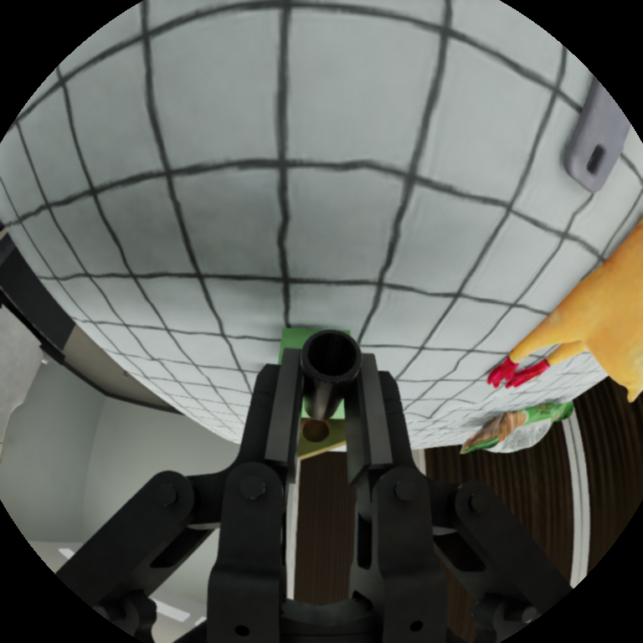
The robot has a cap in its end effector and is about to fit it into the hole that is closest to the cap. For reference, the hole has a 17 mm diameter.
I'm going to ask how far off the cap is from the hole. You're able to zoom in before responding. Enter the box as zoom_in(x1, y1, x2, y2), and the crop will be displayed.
zoom_in(260, 320, 400, 460)
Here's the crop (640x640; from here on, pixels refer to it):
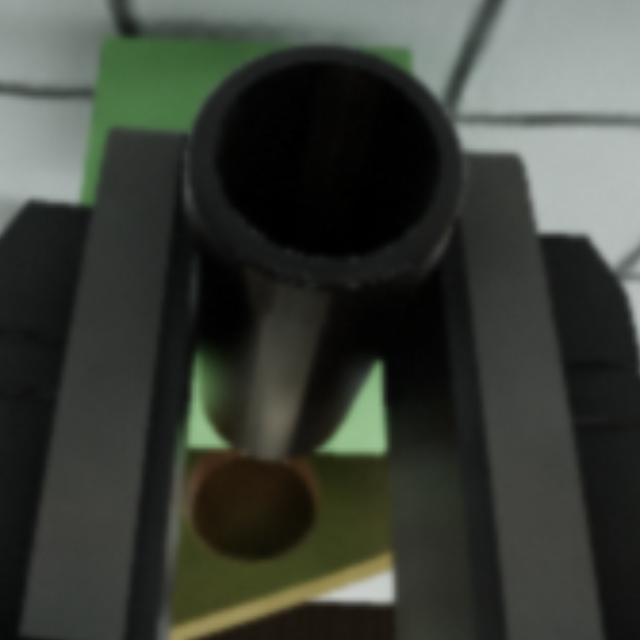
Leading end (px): [275, 390]
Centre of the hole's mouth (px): [251, 498]
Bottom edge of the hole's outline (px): [251, 561]
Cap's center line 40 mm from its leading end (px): [321, 183]
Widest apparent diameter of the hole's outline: 132 px
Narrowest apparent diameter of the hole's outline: 124 px
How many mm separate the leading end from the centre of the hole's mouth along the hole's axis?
Can't tell exactly when looking along the axis: about 44 to 60 mm. A look from the side would settle it.
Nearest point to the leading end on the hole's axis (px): [238, 384]
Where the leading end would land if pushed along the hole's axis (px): [277, 502]
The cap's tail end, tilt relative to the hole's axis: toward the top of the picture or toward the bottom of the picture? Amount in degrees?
0°
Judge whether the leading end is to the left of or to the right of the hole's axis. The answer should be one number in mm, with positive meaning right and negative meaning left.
3.3
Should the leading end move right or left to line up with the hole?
Left
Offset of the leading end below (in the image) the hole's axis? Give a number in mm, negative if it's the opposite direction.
0.5
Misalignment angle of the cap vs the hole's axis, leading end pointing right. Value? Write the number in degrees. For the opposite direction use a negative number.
-4
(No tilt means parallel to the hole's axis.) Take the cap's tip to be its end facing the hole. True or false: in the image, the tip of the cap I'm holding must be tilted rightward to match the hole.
True
